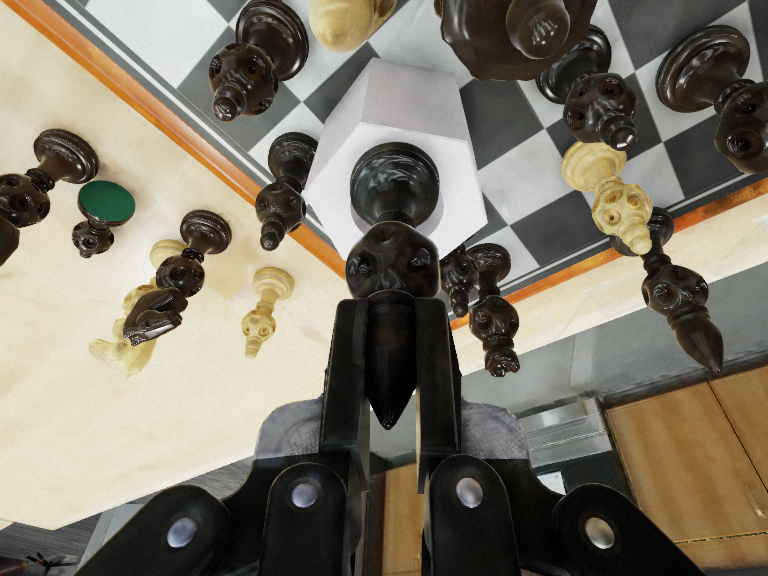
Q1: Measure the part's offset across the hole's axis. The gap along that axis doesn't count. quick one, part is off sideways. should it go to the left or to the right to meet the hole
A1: to the right

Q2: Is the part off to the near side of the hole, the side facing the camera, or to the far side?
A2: near

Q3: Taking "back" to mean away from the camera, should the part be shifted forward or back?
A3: back
